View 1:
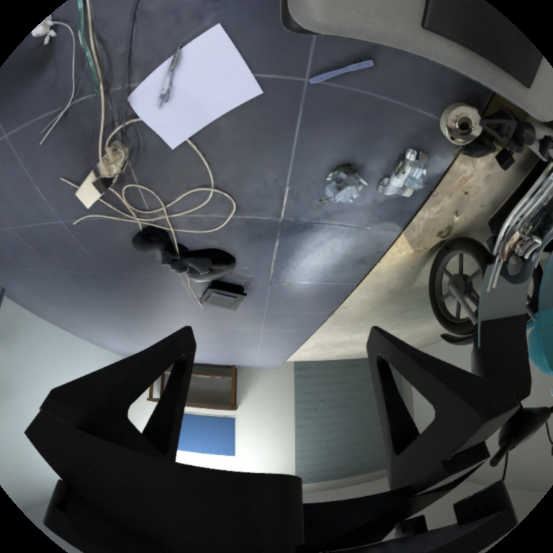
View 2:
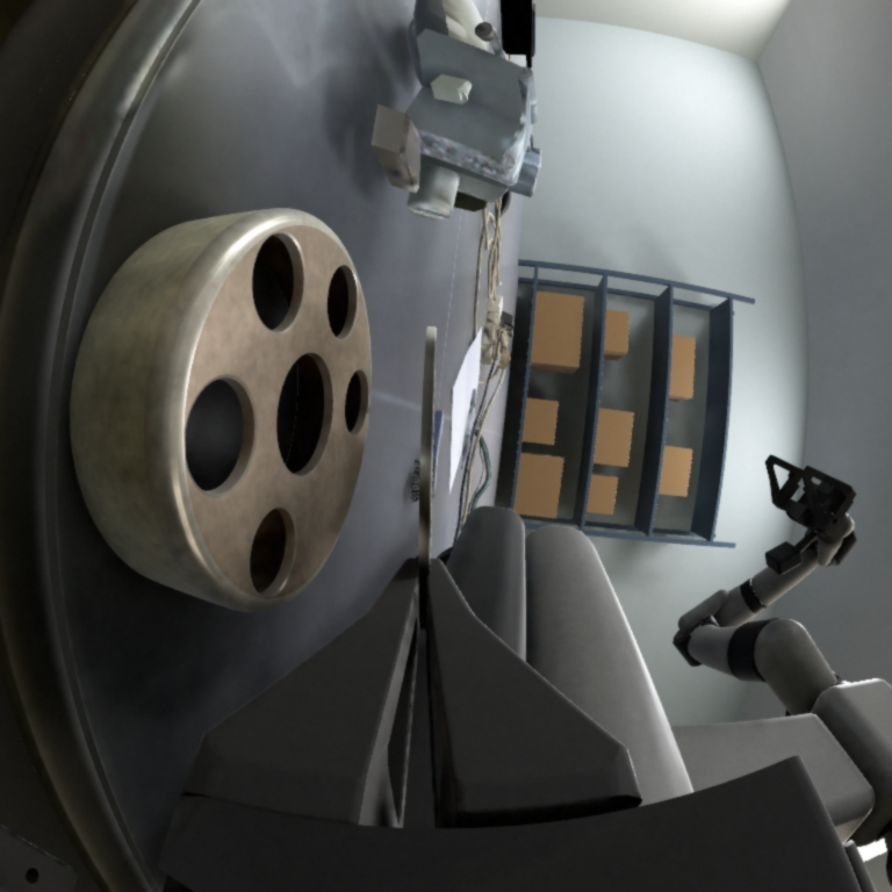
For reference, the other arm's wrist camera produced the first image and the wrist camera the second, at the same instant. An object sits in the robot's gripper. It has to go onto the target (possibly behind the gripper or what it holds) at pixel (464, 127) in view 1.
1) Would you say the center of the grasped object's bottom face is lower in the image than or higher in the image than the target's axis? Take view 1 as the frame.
Higher
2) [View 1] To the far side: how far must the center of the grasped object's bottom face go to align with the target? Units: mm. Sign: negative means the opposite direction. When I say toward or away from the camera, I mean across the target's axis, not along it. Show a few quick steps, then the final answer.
View 1: leading end at [465, 123], target at [464, 127]
View 2: leading end at [424, 478], target at [309, 414]
Let g be the gap along the axis, d the offset away from view 1's camera, and s the offset downward in view 1
s ≈ -8.6 mm
In view 1 it looks -4.2 mm out along the axis: 0.7 g + 0.71 d + 0.01 s = -4.2
In view 2 it looks 36.6 mm out along the axis: 0.9 g - 0.43 d + 0.1 s = 36.6
Solving: g = 26.4 mm, d = -31.8 mm
So: 31.8
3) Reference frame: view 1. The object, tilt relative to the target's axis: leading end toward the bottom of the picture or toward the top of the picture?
Up
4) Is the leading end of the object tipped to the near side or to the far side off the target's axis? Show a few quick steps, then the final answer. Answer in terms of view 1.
If it were straight, the object would be seen about 44° from end-on
It's seen about 36° from end-on
Its rear end leans 44 - 36 = 8° to the near side, so its leading end points to the far side
So: Far side
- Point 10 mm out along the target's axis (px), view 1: [466, 129]
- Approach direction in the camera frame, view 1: [-0.01, -0.88, 0.47]
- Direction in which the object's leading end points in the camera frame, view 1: [0.18, -0.90, 0.40]
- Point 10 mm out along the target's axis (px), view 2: [344, 418]
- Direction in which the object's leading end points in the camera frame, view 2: [-1.00, -0.02, -0.03]
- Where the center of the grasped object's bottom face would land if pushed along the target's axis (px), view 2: [344, 467]
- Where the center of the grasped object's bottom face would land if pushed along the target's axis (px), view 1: [458, 117]
